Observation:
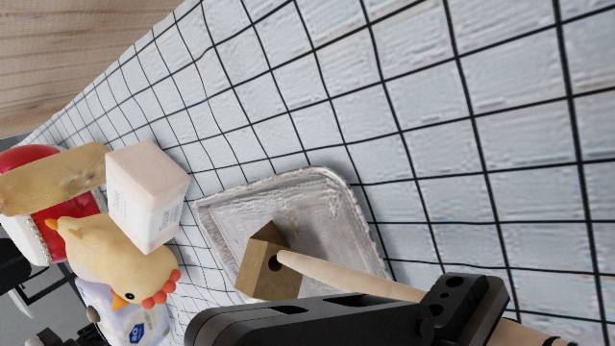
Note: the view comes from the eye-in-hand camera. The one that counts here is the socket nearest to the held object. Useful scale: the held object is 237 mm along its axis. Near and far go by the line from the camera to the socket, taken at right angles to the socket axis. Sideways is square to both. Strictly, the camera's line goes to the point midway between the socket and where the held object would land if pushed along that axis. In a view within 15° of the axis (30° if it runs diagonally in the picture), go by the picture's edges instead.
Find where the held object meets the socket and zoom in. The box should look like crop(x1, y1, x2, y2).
crop(240, 200, 340, 300)
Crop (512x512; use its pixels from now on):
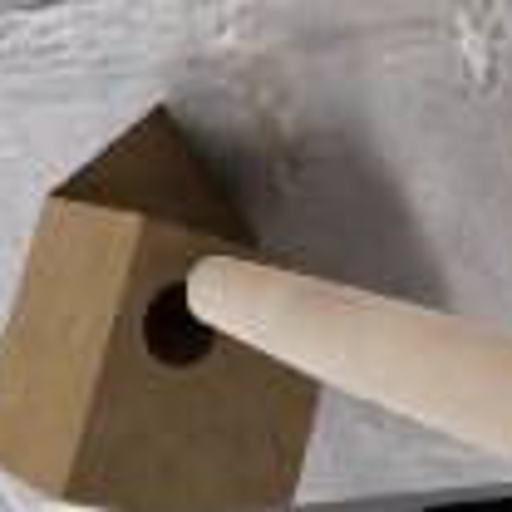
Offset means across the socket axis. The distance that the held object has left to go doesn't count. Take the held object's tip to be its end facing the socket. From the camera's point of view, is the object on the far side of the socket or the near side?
The near side
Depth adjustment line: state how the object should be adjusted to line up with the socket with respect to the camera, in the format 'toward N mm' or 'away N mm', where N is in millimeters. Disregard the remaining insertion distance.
away 3.2 mm
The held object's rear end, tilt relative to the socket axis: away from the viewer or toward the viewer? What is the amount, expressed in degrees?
6° toward
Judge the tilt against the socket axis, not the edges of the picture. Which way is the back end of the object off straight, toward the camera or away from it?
Toward the camera, by 6°.
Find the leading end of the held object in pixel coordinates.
[215, 288]
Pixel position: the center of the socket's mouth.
[182, 323]
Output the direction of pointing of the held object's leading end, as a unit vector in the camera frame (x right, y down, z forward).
[-0.44, 0.09, 0.89]
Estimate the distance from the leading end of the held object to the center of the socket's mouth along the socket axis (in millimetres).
14.0
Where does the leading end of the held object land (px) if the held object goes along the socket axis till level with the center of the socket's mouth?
[178, 278]
